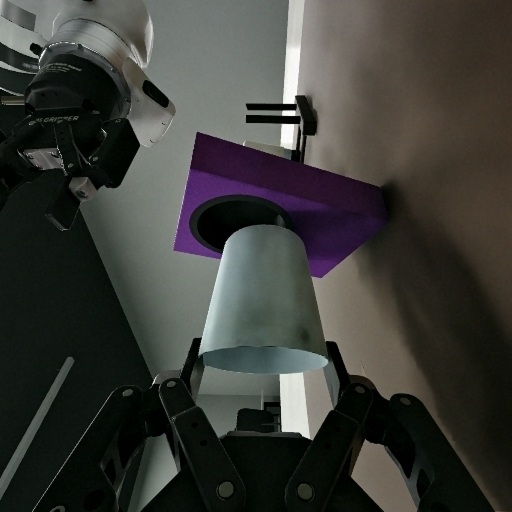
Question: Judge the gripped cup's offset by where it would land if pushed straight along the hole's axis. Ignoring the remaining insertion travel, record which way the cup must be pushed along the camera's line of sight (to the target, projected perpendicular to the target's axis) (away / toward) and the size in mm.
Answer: Toward, 6.2 mm
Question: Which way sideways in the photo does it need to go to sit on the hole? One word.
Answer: left
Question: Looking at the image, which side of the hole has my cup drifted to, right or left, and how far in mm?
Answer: Right, 17.2 mm
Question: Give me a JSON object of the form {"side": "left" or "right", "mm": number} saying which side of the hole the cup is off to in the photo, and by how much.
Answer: {"side": "right", "mm": 17.2}
